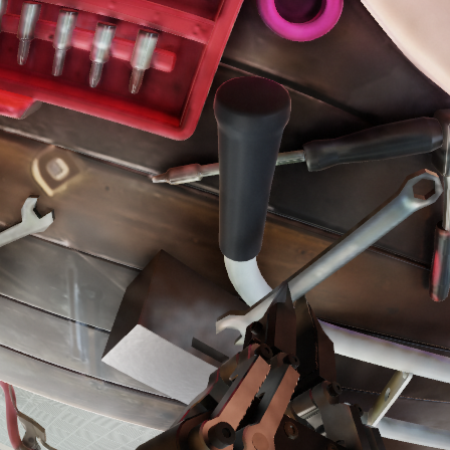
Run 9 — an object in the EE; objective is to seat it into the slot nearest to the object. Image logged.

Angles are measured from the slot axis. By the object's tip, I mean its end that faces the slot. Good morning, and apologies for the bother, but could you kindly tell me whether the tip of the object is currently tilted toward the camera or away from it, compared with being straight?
Away
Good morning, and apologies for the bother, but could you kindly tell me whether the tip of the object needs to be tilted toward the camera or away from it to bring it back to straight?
Toward
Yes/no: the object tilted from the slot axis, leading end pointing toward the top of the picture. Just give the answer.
yes
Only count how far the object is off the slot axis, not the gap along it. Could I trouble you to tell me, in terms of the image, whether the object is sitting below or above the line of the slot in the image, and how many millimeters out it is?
Above, 2 mm
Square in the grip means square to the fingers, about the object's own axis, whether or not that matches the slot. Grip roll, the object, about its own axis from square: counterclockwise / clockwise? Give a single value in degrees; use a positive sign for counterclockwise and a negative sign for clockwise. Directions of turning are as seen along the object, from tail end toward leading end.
0
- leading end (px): [225, 337]
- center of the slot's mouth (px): [210, 352]
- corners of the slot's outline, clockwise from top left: [192, 336], [229, 357], [228, 366], [191, 346]
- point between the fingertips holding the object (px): [291, 288]
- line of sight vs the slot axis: 50 deg
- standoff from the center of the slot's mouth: 14 mm
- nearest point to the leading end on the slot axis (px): [225, 341]
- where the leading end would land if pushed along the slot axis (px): [210, 348]
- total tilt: 7 deg
